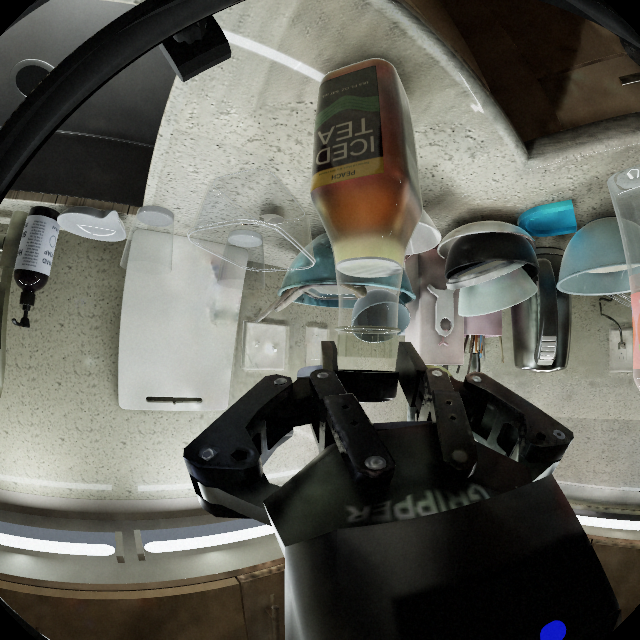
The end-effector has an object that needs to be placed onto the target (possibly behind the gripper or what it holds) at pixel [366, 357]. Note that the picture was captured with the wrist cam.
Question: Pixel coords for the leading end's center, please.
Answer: (365, 370)

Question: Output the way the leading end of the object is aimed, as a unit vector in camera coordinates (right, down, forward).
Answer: [0.05, -0.99, 0.13]

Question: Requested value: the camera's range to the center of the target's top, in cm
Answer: 16.9 cm

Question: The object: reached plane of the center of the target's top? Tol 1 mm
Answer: no

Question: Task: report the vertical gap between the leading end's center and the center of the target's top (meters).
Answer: 0.0078

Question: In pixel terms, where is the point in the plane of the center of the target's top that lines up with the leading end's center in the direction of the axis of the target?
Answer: (365, 357)
